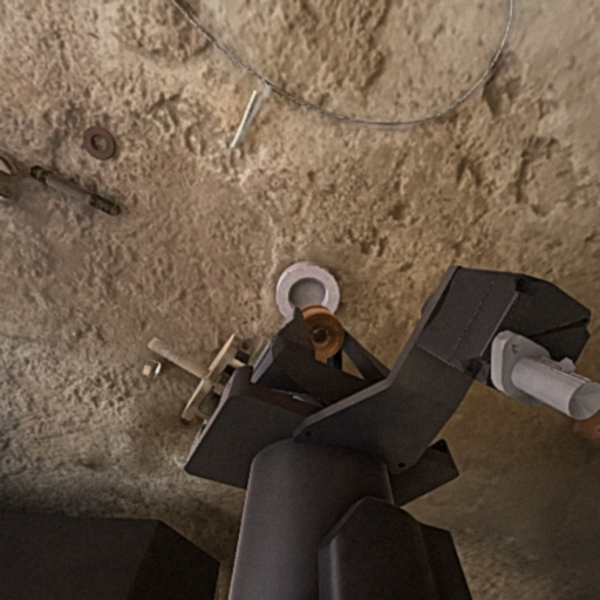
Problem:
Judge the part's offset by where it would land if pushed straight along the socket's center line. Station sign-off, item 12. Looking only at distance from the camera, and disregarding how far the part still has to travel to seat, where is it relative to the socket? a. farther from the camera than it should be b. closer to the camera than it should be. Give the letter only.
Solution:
a
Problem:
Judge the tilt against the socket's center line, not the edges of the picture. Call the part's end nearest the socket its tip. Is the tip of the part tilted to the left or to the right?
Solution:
The tip is tilted to the left.
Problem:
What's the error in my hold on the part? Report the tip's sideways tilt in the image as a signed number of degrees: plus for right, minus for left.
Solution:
-7°
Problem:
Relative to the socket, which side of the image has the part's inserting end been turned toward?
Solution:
Left
